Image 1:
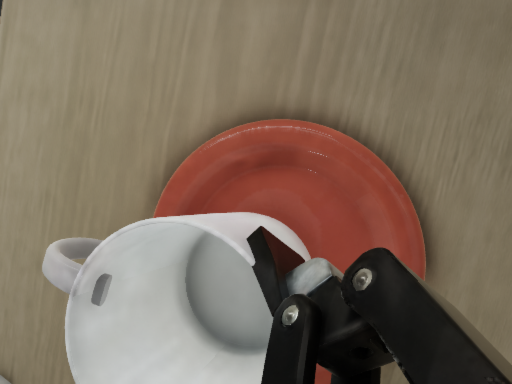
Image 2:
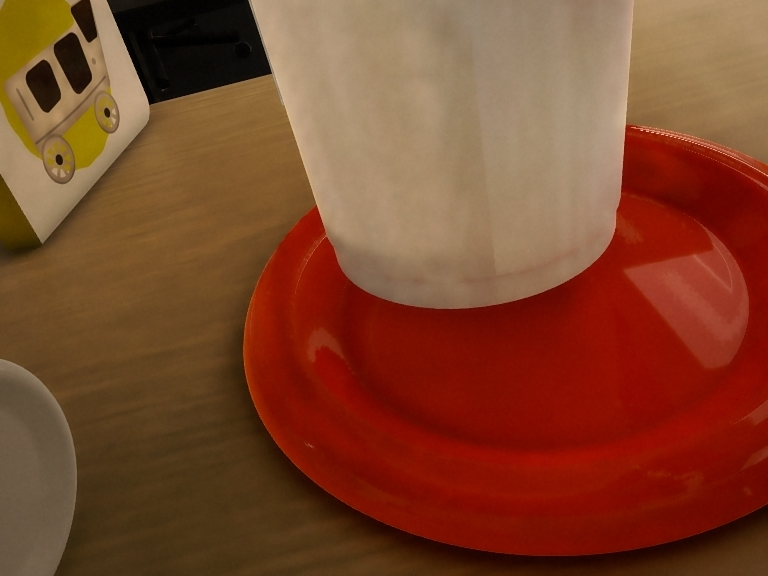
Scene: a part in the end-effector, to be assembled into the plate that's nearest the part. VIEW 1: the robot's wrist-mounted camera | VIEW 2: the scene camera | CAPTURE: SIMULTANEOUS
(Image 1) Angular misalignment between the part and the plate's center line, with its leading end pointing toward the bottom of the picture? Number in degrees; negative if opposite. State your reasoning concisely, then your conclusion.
Leading end at [249, 280]
50 mm back along its center line: [211, 309]
If it were straight, that would be at [220, 314]
The difference has a component of 4.6 px toward the top of the picture
At about 2.65 px/mm, that's 4.6 / 2.65 = 1.7 mm
Its tail end leans asin(1.7 / 50) = 2° that way, so its leading end points toward the bottom of the picture
Final answer: 2
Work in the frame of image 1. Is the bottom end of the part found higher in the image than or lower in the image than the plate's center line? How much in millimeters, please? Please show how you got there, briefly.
Leading end at [249, 280], plate at [276, 262]
Gap along the axis ≈ 5.3 mm
Pushed straight in, it lands at [251, 277]
Its miss has a component of 16.1 px toward the bottom of the picture
Scale that way ≈ 2.03 px/mm
Offset = 16.1 / 2.03 = 7.9 mm
Final answer: lower, 7.9 mm
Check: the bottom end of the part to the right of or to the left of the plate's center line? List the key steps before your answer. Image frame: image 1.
Leading end at [249, 280], plate at [276, 262]
Gap along the axis ≈ 5.3 mm
Pushed straight in, it lands at [251, 277]
Its miss has a component of 24.7 px left
Scale that way ≈ 2.02 px/mm
Offset = 24.7 / 2.02 = 12.2 mm
Final answer: left
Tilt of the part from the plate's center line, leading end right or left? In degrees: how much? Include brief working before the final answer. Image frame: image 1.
Leading end at [249, 280]
50 mm back along its center line: [211, 309]
If it were straight, that would be at [220, 314]
The difference has a component of 9.2 px left
At about 2.61 px/mm, that's 9.2 / 2.61 = 3.5 mm
Its tail end leans asin(3.5 / 50) = 4° that way, so its leading end points right
Final answer: right, 4°
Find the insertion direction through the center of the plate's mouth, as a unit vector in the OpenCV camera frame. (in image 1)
[0.20, -0.06, 0.98]
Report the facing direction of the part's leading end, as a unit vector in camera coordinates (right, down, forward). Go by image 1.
[0.27, -0.03, 0.96]
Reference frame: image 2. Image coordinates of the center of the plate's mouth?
[530, 259]
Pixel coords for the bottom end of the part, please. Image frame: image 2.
[471, 227]
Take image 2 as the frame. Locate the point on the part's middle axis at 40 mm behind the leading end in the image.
[450, 57]
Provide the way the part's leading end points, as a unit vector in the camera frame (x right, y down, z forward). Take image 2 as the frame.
[0.18, 0.81, 0.56]
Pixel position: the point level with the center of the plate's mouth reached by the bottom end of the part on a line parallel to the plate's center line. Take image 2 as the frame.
[473, 245]
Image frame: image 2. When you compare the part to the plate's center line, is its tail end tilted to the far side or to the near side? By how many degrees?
far side, 4°
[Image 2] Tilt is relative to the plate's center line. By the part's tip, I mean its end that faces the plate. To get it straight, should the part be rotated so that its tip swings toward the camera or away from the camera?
Away from the camera
